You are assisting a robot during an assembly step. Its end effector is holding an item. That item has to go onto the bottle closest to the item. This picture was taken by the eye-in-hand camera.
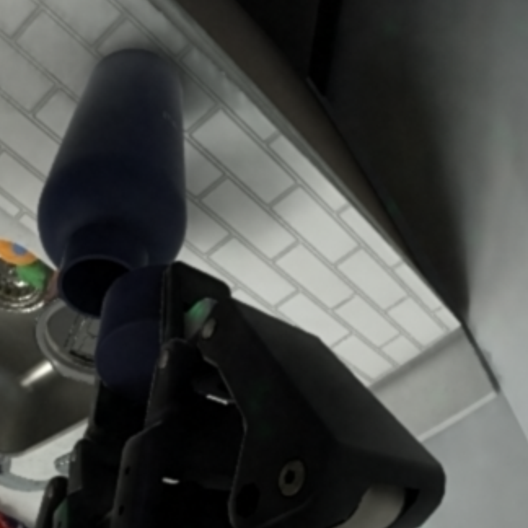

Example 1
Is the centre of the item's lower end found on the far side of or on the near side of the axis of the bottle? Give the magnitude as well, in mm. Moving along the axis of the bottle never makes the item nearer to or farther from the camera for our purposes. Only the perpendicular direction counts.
near side, 16.5 mm
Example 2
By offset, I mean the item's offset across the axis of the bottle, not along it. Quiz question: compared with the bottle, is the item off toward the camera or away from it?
Toward it
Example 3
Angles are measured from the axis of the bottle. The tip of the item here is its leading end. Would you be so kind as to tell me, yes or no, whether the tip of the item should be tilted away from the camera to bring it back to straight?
No
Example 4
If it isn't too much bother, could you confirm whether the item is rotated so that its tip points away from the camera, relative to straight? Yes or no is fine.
Yes
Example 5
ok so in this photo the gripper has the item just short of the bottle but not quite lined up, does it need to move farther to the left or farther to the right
farther to the left
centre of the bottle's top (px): (101, 289)
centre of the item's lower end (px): (163, 310)
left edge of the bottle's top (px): (56, 284)
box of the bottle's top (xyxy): [57, 254, 145, 319]
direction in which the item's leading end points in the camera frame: [-0.03, -0.42, 0.91]
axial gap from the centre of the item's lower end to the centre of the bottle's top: 25.6 mm
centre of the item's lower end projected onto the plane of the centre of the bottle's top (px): (164, 264)
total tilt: 4°
